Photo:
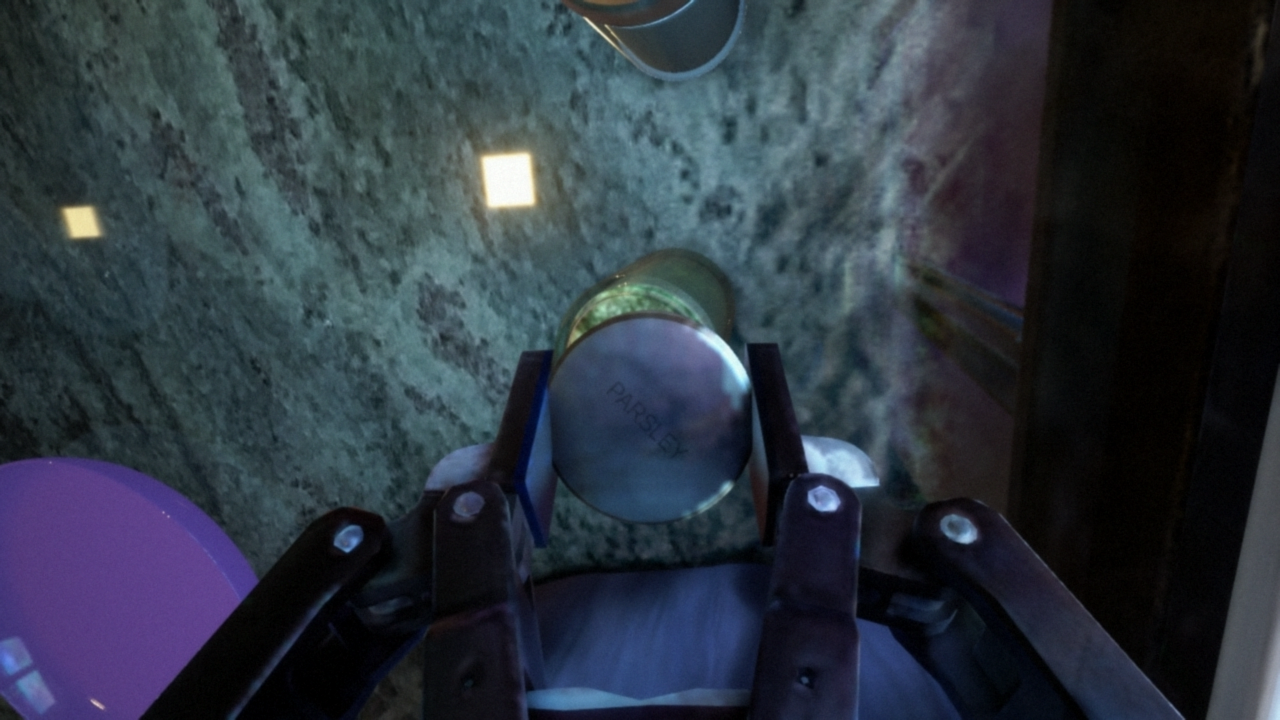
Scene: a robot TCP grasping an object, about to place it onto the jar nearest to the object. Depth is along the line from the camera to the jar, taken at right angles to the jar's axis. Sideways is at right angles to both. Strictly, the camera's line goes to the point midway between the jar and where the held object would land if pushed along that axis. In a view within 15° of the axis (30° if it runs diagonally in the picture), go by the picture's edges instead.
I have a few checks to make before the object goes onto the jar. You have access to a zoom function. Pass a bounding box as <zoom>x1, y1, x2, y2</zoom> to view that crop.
<zoom>490, 240, 920, 670</zoom>
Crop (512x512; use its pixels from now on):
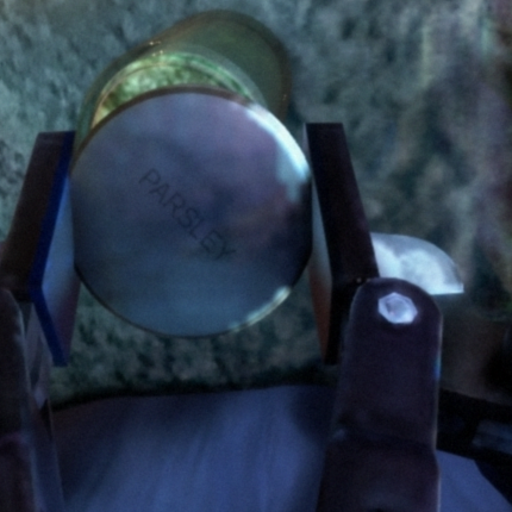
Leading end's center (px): (190, 202)
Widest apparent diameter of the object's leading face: 238 px
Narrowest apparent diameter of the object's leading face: 232 px
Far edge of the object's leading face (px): (131, 300)
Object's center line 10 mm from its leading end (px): (188, 212)
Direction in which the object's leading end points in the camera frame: [0.05, -0.11, 0.99]
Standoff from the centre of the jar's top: 13.1 mm
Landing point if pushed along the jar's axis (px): (201, 180)
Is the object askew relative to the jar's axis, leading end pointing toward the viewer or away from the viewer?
Away
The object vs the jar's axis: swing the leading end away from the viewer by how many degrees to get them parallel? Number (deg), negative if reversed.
-12.1
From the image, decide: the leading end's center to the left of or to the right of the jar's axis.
Right
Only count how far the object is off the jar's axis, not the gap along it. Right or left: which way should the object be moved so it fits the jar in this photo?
left
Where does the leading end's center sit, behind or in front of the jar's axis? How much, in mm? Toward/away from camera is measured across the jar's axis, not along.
1.3 mm behind
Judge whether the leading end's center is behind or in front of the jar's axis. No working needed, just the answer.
Behind
